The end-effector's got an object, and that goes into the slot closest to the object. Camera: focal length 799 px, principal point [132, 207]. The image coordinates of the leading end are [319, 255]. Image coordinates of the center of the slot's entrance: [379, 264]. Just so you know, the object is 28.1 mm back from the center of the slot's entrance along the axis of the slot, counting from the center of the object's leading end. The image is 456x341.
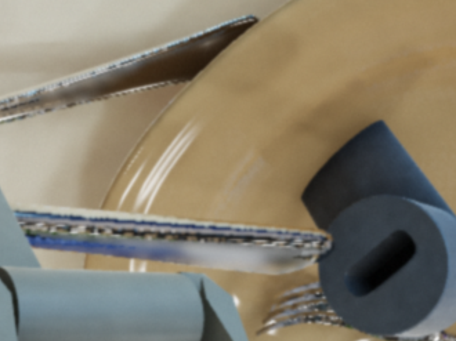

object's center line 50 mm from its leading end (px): [151, 237]
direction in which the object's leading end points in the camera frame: [0.82, 0.11, 0.56]
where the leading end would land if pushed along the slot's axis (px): [373, 263]
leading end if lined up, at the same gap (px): [325, 256]

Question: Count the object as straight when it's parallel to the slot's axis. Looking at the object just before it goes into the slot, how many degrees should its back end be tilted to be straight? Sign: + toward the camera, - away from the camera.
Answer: +12°

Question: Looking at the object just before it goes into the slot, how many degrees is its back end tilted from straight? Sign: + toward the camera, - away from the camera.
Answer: -12°

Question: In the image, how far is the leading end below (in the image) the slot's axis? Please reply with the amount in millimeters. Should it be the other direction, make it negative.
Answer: -0.1

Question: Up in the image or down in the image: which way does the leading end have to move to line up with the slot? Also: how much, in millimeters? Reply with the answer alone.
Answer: down, 0.1 mm

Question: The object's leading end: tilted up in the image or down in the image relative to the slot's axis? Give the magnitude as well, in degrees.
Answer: up, 2°

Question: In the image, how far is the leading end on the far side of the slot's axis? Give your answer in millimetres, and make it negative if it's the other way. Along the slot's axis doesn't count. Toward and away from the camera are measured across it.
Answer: 1.7

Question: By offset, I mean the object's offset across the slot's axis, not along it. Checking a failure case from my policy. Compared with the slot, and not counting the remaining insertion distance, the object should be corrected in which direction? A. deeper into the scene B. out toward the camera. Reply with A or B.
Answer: B
